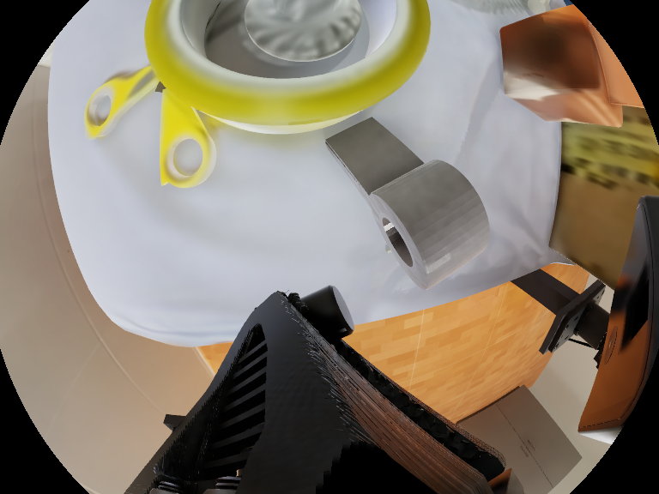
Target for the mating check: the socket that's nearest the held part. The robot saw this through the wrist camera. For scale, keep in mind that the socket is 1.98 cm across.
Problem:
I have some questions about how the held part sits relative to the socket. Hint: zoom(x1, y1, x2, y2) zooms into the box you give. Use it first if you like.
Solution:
zoom(250, 180, 470, 400)
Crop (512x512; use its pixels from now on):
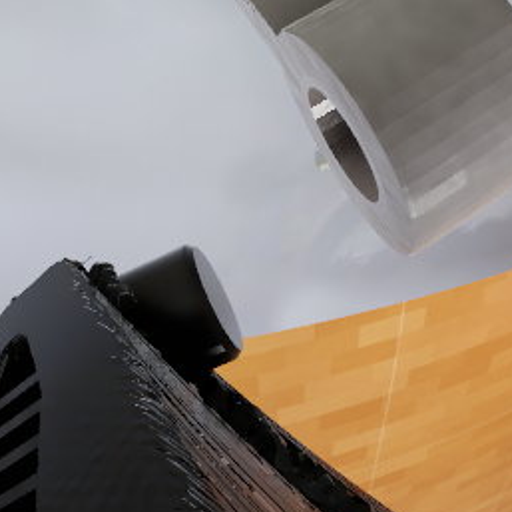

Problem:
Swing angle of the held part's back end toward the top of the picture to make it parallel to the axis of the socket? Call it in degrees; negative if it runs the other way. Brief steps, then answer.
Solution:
Leading end at (218, 297)
10 mm back along its center line: (156, 325)
If it were straight, that would be at (158, 330)
The difference has a component of 4.9 px toward the top of the picture
At about 6.9 px/mm, that's 4.9 / 6.9 = 0.7 mm
Its back end leans asin(0.7 / 10) = 4° that way, so its leading end points toward the bottom of the picture
=> -4

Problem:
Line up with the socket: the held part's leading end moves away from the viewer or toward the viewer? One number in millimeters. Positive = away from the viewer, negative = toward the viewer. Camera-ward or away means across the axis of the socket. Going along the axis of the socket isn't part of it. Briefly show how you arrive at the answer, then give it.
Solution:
Leading end at (218, 297), socket at (342, 145)
Gap along the axis ≈ 26.8 mm
Pushed straight in, it lands at (382, 201)
Its miss has a component of 5.7 px toward the viewer
Scale that way ≈ 1.47 px/mm
Offset = 5.7 / 1.47 = 3.9 mm
=> 3.9
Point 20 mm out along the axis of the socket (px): (227, 213)
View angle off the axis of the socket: 78°
